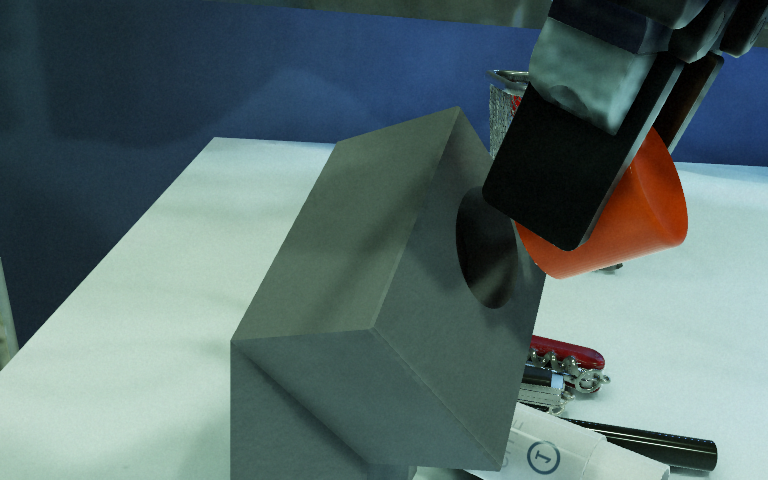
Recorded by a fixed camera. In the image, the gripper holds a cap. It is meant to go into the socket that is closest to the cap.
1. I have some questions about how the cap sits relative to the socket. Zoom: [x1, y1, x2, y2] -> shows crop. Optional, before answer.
[410, 100, 720, 410]
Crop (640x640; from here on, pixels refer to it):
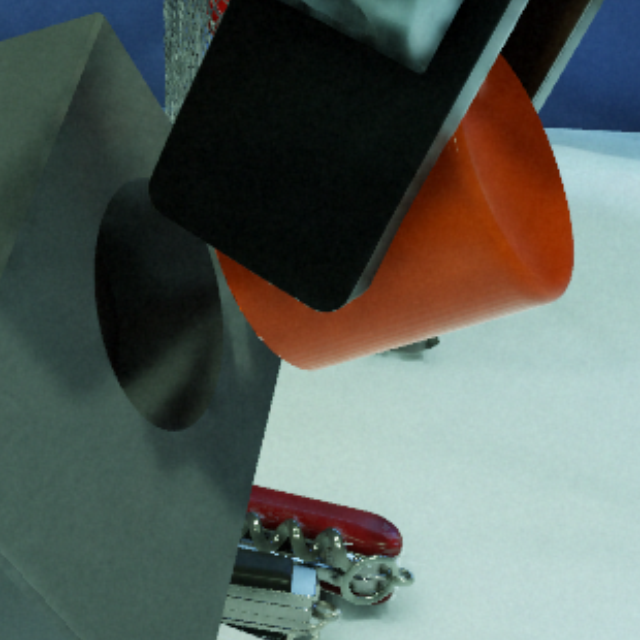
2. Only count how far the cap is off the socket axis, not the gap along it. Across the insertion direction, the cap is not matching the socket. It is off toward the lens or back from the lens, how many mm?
Toward the lens, 1 mm.
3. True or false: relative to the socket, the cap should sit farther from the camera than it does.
True
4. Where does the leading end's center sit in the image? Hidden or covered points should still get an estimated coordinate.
(277, 243)
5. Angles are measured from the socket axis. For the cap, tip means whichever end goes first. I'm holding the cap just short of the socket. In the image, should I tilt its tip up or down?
Up
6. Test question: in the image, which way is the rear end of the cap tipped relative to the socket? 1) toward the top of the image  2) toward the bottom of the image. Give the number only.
1
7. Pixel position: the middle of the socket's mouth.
(162, 303)
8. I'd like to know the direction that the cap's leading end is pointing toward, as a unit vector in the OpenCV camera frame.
[-0.73, 0.28, 0.62]
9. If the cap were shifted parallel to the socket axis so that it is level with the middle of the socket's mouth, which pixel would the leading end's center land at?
(152, 265)
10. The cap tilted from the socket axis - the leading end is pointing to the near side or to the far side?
far side
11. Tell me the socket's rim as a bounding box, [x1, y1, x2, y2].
[94, 177, 223, 430]
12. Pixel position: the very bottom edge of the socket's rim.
(183, 429)
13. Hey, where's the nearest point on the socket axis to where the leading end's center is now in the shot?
(288, 284)
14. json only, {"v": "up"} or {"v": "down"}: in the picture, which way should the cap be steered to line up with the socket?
{"v": "down"}
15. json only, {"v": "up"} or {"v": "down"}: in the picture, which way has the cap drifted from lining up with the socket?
{"v": "up"}
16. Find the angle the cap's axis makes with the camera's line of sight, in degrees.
64
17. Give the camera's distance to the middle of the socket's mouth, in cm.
16.0 cm
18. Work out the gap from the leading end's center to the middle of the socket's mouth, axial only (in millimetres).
15
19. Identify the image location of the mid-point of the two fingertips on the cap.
(316, 227)
